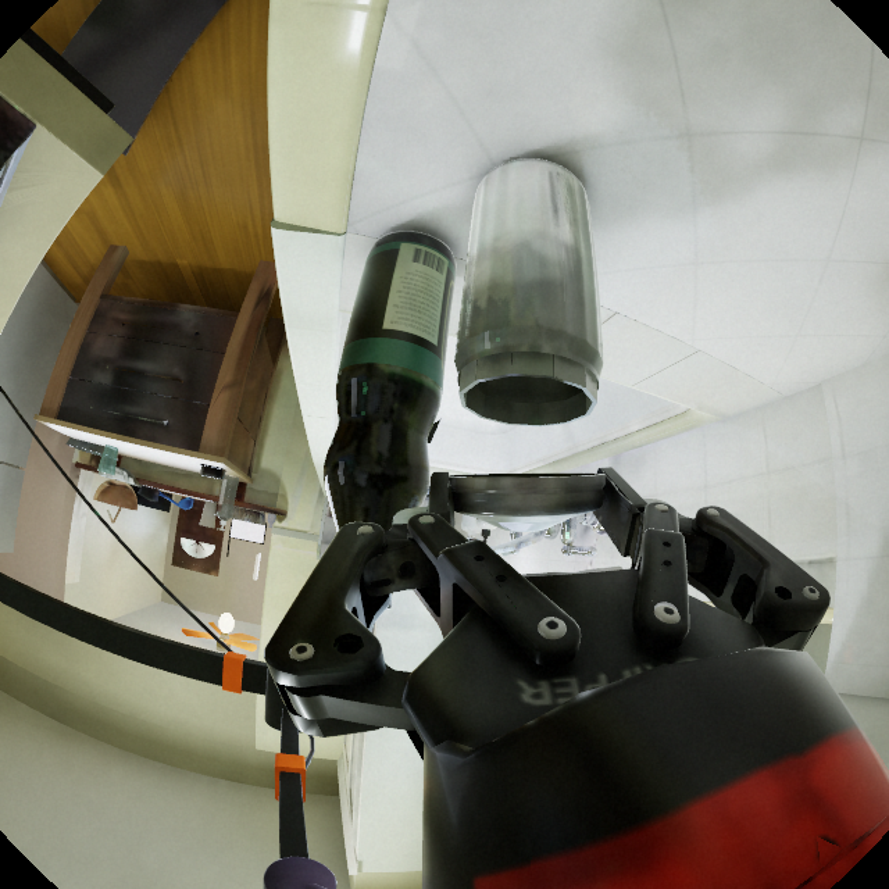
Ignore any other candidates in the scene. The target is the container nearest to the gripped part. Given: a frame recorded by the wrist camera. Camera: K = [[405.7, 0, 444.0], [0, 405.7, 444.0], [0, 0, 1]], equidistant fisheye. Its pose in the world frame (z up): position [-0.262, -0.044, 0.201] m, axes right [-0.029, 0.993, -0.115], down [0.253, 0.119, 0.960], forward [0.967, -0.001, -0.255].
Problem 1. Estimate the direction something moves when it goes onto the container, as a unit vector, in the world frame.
[0.00, 0.00, -1.00]
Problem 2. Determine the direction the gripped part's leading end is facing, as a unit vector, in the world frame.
[-0.20, -0.13, -0.97]
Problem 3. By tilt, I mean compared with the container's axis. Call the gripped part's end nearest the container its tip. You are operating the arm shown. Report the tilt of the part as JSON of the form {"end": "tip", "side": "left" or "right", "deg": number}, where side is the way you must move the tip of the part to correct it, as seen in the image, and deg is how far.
{"end": "tip", "side": "right", "deg": 5}
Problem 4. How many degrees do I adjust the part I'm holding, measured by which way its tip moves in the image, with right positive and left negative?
5°
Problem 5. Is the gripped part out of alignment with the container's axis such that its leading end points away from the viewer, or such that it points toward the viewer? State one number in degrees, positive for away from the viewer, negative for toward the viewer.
-13
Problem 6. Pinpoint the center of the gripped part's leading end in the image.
(524, 474)
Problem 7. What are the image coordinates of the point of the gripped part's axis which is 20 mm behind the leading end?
(524, 522)
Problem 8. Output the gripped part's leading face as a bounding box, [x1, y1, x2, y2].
[443, 472, 605, 477]
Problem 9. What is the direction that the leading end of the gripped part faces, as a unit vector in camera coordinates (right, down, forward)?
[-0.01, -1.00, 0.05]
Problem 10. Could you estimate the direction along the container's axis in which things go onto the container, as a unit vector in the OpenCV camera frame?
[0.12, -0.96, 0.25]
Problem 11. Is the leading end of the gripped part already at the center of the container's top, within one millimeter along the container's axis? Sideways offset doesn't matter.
No
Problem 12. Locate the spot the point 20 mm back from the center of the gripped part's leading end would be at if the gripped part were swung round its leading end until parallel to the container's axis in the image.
(520, 522)
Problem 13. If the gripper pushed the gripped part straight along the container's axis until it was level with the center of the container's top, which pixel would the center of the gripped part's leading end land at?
(528, 405)
